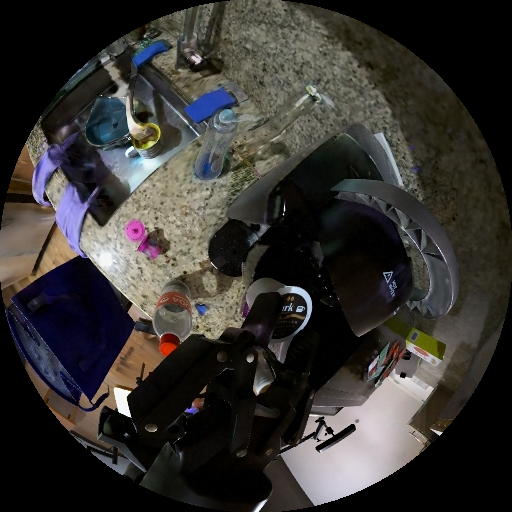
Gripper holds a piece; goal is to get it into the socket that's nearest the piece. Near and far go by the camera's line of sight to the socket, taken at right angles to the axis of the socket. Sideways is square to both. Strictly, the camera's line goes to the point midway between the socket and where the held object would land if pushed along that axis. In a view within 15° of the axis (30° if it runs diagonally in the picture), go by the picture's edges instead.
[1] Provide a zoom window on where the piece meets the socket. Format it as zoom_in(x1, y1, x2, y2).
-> zoom_in(160, 220, 340, 400)
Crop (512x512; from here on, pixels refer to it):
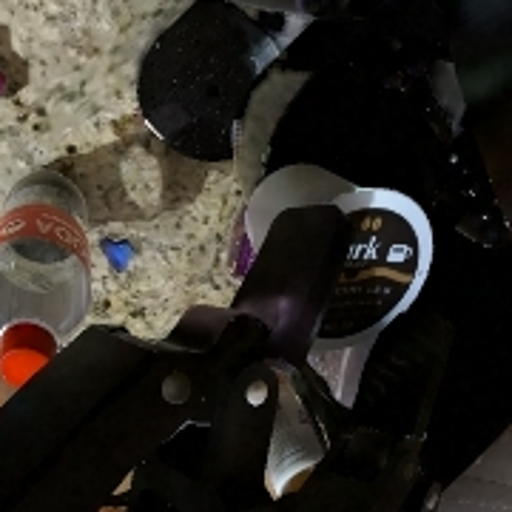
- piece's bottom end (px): [295, 213]
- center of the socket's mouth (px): [374, 195]
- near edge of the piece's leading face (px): [258, 185]
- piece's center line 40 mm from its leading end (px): [350, 270]
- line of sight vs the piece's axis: 33.9 degrees
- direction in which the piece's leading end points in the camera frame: [-0.34, -0.22, 0.91]
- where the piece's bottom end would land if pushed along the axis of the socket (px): [291, 209]
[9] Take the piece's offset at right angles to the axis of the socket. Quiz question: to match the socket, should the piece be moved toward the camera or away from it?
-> Away from it
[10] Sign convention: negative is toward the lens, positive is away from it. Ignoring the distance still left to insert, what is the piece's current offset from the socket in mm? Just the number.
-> -25
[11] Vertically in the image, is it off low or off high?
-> Low
